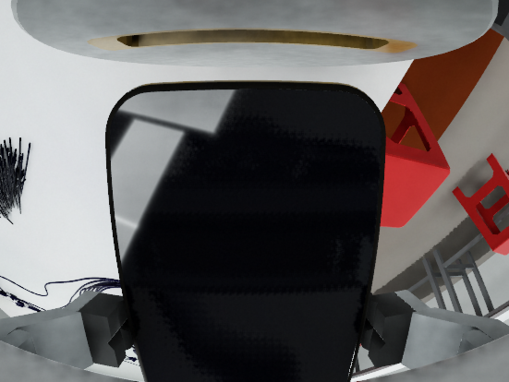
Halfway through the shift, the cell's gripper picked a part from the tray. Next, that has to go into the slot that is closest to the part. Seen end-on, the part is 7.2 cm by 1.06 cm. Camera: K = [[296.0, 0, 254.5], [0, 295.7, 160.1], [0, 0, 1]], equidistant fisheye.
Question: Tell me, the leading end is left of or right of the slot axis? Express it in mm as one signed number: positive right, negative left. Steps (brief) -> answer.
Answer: Leading end at (244, 81), slot at (254, 36)
Gap along the axis ≈ 13.2 mm
Pushed straight in, it lands at (245, 30)
Its miss has a component of 9.3 px left
Scale that way ≈ 3.85 px/mm
Offset = 9.3 / 3.85 = 2.4 mm
Final answer: -2.4
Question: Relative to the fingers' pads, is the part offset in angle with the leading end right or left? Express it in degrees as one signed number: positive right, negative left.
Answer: 0
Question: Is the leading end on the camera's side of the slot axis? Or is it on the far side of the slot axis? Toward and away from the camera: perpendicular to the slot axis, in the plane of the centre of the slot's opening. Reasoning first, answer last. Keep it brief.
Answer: Leading end at (244, 81), slot at (254, 36)
Gap along the axis ≈ 13.2 mm
Pushed straight in, it lands at (245, 30)
Its miss has a component of 5.7 px towards the camera
Scale that way ≈ 0.97 px/mm
Offset = 5.7 / 0.97 = 5.9 mm
Final answer: Camera's side
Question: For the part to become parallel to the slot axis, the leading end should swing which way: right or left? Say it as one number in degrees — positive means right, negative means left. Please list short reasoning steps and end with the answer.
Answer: Leading end at (244, 81)
50 mm back along its center line: (245, 271)
If it were straight, that would be at (245, 266)
The difference has a component of 0.4 px right
At about 3.61 px/mm, that's 0.4 / 3.61 = 0.1 mm
Its tail end leans asin(0.1 / 50) = 0° that way
Final answer: 0
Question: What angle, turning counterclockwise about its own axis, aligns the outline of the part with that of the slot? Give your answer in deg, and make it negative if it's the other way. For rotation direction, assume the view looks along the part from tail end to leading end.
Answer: -1
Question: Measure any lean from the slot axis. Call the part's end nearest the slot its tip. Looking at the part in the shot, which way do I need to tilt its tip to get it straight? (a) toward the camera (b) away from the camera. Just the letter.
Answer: a
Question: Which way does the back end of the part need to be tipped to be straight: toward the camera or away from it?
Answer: The back end needs to be tipped away from the camera.
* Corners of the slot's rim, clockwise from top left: (111, 37), (394, 41), (373, 50), (130, 47)
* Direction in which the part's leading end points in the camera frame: [0.00, -0.99, -0.11]
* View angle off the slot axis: 75°
